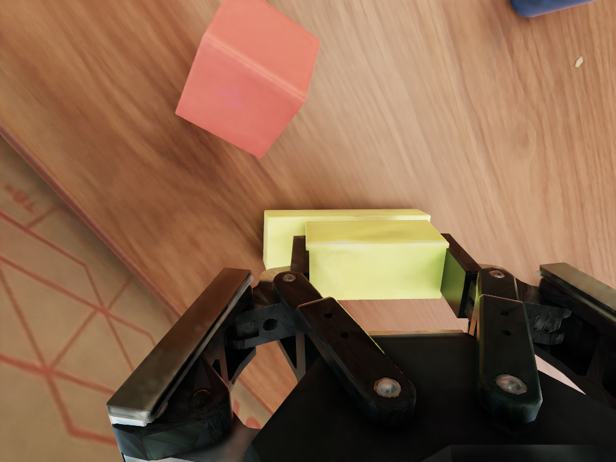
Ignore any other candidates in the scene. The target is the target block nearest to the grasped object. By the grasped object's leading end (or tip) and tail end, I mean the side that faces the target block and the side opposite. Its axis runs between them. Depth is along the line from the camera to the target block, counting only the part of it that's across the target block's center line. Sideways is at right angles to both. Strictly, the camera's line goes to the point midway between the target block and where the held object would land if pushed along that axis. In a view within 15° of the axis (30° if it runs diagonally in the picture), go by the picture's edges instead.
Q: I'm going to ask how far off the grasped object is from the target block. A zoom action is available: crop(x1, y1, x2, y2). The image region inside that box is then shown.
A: crop(150, 90, 460, 400)
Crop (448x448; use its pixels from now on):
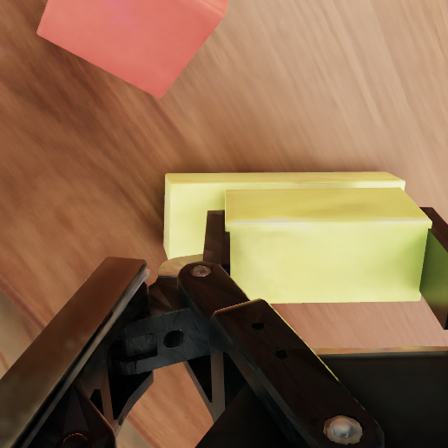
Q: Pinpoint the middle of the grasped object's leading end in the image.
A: (311, 224)
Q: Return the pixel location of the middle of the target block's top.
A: (291, 220)
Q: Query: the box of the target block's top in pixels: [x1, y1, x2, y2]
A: [167, 180, 406, 263]
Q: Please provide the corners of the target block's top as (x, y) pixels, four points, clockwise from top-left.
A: (170, 183), (406, 180), (393, 251), (167, 263)
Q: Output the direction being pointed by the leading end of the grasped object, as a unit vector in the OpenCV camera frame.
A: [0.00, -0.39, 0.92]
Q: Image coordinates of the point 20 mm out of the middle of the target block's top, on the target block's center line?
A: (313, 242)
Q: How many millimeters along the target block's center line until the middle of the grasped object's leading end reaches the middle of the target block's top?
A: 8.6 mm
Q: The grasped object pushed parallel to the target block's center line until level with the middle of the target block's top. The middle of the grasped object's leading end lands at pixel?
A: (301, 215)
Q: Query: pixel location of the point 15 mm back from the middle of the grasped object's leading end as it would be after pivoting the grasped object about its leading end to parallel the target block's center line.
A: (329, 241)
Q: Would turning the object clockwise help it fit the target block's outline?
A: Yes.
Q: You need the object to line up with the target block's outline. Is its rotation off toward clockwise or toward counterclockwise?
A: It's off toward counterclockwise.
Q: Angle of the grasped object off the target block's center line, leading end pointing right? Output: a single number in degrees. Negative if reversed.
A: 12
